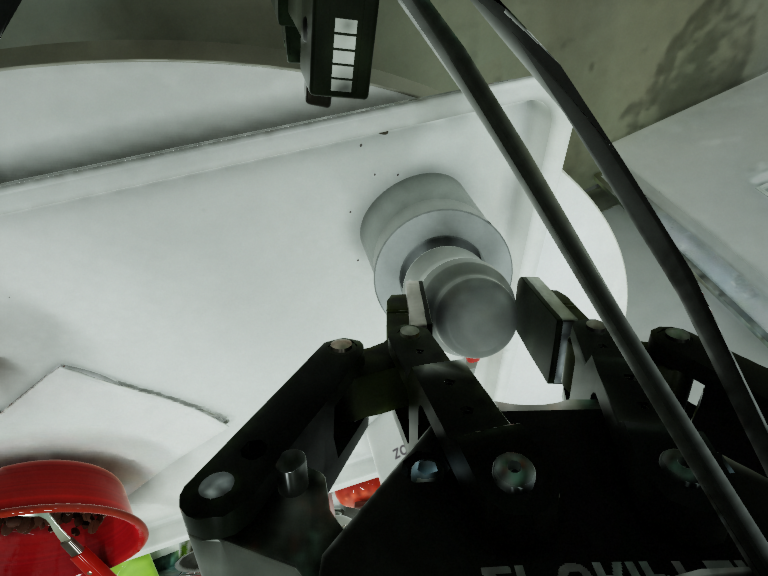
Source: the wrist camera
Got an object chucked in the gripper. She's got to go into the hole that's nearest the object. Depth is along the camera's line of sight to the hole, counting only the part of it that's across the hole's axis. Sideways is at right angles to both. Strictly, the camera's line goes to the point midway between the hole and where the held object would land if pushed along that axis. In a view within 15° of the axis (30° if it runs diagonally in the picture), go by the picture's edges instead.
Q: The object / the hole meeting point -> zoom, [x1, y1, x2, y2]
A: [320, 190, 590, 460]
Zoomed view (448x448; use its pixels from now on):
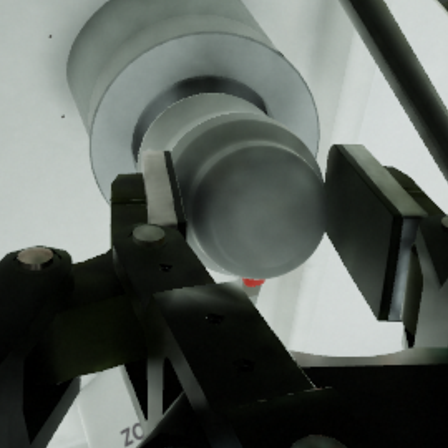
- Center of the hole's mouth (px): (204, 146)
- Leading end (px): (210, 166)
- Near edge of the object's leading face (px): (181, 99)
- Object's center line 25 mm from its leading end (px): (225, 180)
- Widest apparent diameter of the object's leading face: 149 px
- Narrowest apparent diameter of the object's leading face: 144 px
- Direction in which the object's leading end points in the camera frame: [-0.02, -0.14, 0.99]
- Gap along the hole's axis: 25 mm
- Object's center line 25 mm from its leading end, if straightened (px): (225, 203)
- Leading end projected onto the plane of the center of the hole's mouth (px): (198, 137)
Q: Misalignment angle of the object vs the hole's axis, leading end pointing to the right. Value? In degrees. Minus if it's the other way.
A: -5
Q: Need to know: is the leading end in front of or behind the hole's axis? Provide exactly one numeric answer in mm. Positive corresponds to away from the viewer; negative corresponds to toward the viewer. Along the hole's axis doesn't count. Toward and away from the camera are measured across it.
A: -4
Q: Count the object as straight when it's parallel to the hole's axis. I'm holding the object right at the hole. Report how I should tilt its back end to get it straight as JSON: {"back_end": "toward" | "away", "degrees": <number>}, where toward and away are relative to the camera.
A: {"back_end": "away", "degrees": 14}
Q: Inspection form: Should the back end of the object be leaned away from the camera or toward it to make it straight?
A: The back end should be leaned 14° away from the camera.
